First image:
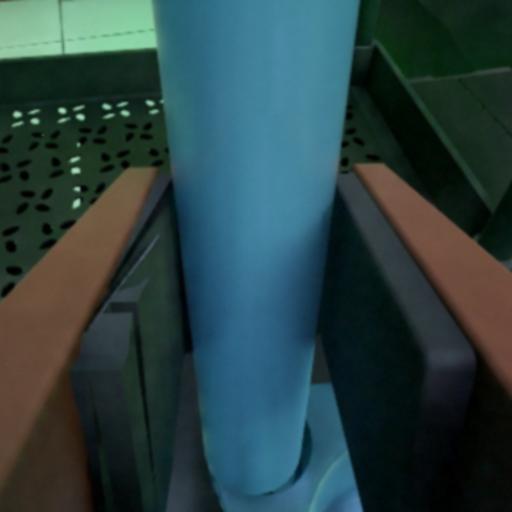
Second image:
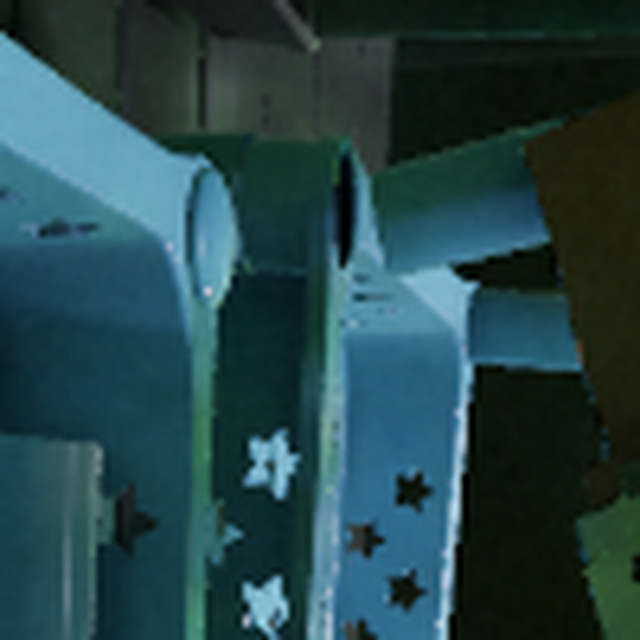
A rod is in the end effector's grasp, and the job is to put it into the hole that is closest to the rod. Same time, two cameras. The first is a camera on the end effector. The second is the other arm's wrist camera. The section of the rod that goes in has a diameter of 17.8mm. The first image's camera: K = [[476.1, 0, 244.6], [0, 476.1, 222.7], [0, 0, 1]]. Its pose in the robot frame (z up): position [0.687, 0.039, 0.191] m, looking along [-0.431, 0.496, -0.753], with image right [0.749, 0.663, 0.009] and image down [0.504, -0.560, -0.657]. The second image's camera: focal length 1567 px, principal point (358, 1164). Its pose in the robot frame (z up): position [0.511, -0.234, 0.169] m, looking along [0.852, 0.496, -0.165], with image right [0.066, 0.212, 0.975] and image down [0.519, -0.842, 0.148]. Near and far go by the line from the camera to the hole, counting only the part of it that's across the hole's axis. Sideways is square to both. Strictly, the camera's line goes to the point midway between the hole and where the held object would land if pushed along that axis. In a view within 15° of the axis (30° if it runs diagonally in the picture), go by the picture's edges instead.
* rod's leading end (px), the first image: (252, 449)
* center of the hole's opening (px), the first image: (263, 439)
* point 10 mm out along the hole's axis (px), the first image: (265, 422)
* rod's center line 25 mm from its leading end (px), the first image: (253, 356)
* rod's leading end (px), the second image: (377, 228)
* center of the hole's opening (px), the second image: (345, 208)
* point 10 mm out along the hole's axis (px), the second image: (397, 211)
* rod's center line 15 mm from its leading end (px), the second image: (456, 207)
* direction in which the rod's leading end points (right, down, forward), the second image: [-0.97, 0.12, 0.22]
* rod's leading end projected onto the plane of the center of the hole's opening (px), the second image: (341, 226)
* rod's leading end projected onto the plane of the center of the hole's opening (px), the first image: (251, 460)

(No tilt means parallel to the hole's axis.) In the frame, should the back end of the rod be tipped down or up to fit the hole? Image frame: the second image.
down

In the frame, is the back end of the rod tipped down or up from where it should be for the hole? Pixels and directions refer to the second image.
up

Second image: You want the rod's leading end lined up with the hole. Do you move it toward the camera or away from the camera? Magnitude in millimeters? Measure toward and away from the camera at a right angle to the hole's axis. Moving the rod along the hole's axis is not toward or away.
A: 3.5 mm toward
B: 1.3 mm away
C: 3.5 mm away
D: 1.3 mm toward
C

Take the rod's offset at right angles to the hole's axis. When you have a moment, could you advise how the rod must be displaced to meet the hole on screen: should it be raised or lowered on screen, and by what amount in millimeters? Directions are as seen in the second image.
Raised, 2.8 mm

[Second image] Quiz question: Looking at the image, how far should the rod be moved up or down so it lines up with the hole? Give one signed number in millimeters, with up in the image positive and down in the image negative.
+2.8 mm

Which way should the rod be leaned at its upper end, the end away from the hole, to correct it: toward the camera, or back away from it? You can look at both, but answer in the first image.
Toward the camera

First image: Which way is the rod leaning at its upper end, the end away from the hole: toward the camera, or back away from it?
Back away from it
